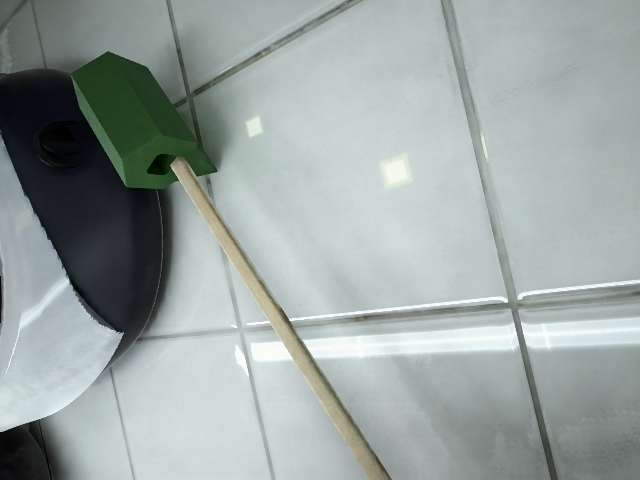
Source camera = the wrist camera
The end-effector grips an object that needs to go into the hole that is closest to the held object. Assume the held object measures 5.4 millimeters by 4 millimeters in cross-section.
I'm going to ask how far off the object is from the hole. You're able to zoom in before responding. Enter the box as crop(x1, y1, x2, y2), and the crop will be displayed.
crop(120, 100, 230, 210)
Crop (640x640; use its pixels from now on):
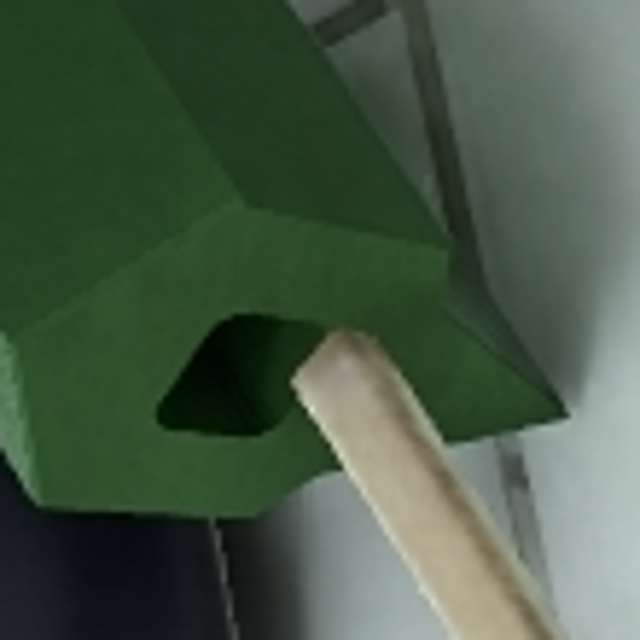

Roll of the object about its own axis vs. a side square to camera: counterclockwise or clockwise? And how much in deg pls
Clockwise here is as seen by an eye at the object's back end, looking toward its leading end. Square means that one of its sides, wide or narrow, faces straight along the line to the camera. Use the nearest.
Counterclockwise, 32°

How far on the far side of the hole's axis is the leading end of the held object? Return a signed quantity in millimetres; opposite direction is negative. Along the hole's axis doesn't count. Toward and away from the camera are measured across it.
-3.6

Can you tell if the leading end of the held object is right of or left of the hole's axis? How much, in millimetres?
Right, 5.1 mm

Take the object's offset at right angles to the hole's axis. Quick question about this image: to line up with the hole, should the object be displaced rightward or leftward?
It should be displaced leftward.

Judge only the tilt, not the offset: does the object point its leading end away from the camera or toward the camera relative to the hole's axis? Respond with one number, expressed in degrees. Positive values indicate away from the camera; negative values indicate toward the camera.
0

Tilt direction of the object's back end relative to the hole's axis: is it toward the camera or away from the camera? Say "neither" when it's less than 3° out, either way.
neither
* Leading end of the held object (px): [335, 361]
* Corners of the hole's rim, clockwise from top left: [224, 308], [350, 328], [269, 440], [142, 428]
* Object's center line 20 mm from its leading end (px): [491, 605]
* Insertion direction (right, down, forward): [-0.57, -0.79, 0.21]
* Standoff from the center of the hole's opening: 4.4 mm
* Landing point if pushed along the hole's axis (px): [302, 310]
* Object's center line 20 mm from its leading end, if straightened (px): [492, 605]
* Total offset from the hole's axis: 6.3 mm
